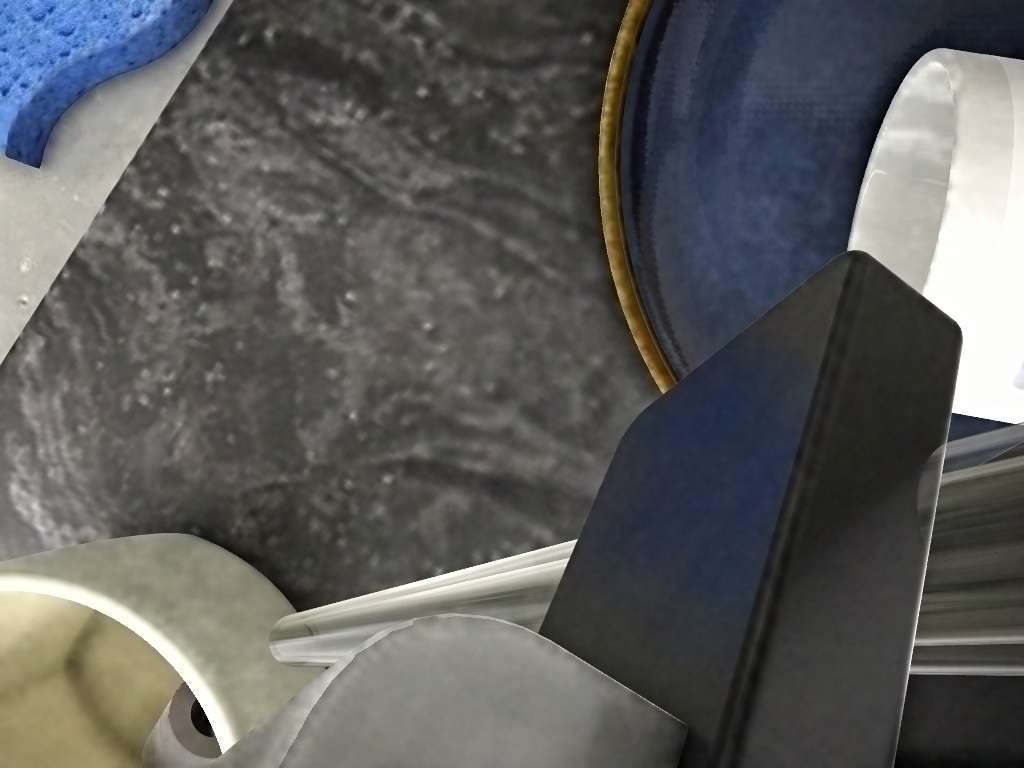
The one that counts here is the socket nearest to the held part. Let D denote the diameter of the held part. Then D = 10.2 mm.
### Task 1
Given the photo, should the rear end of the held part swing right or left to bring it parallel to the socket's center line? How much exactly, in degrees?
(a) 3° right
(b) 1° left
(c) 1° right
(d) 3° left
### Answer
a
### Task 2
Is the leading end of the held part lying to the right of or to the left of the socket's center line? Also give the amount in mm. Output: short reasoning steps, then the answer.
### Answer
Leading end at [294, 640], socket at [214, 713]
Gap along the axis ≈ 59.6 mm
Pushed straight in, it lands at [230, 722]
Its miss has a component of 16.7 px right
Scale that way ≈ 4.21 px/mm
Offset = 16.7 / 4.21 = 4.0 mm
Answer: 4.0 mm right
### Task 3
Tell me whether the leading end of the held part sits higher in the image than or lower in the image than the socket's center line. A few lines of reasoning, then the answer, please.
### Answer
Leading end at [294, 640], socket at [214, 713]
Gap along the axis ≈ 59.6 mm
Pushed straight in, it lands at [230, 722]
Its miss has a component of 7.1 px toward the bottom of the picture
Scale that way ≈ 4.2 px/mm
Offset = 7.1 / 4.2 = 1.7 mm
Answer: lower
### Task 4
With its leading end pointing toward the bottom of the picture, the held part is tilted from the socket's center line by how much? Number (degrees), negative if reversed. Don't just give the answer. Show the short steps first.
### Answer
Leading end at [294, 640]
50 mm back along its center line: [343, 634]
If it were straight, that would be at [372, 540]
The difference has a component of 91.1 px toward the bottom of the picture
At about 5.77 px/mm, that's 91.1 / 5.77 = 15.8 mm
Its rear end leans asin(15.8 / 50) = 18° that way, so its leading end points toward the top of the picture
Answer: -18
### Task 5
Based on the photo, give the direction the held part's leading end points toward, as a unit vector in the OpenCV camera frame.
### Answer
[-0.33, 0.23, 0.92]
